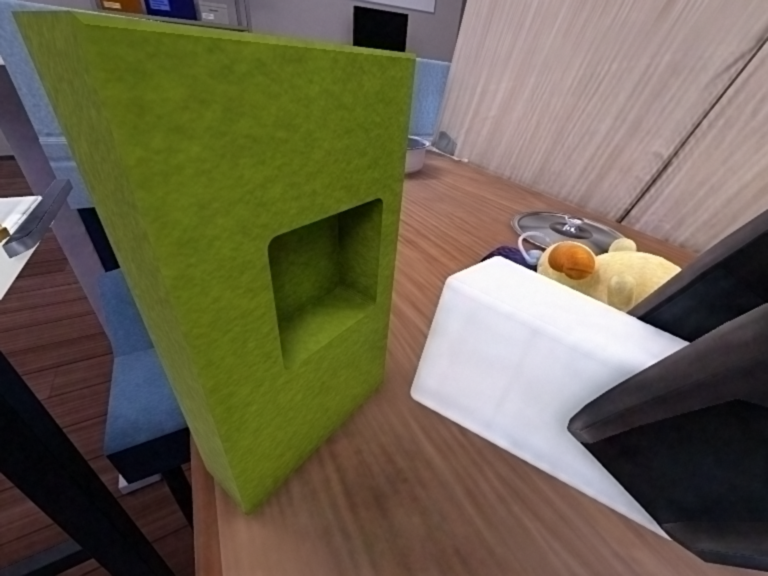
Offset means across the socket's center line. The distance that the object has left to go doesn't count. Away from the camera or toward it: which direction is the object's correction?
Toward the camera.
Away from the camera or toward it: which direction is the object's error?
Away from the camera.
